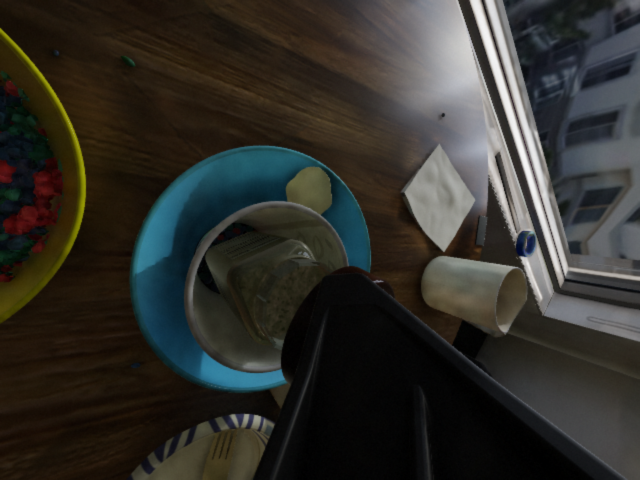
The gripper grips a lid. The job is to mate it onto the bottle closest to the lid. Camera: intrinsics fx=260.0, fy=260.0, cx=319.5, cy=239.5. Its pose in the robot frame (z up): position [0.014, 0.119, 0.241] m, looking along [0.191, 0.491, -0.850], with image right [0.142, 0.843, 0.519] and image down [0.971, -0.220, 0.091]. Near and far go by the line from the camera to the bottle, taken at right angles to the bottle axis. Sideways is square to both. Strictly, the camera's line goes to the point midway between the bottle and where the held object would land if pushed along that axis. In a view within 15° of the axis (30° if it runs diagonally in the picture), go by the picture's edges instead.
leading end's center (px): [331, 326]
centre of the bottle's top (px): [307, 308]
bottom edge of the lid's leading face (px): [295, 386]
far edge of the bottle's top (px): [337, 328]
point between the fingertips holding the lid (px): [362, 312]
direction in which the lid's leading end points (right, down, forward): [-0.71, -0.29, 0.64]
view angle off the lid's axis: 61 deg
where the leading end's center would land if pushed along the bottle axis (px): [305, 308]
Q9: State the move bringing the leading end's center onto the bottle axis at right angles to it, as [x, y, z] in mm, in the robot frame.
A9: [-0.1, 0.7, 0.0]
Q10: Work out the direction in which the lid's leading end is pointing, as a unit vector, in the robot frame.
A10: [-0.26, -0.22, -0.94]
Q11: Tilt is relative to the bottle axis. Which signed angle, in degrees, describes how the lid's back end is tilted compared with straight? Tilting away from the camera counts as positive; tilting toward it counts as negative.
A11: +20°
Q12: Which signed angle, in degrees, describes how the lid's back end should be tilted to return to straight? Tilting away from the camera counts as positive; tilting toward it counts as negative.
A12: -20°
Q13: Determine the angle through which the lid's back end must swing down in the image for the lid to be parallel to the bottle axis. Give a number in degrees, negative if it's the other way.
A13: -1
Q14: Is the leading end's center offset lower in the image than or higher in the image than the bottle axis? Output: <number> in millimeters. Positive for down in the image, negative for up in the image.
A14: 0.6
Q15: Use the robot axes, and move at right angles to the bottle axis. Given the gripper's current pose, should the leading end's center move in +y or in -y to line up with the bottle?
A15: +y
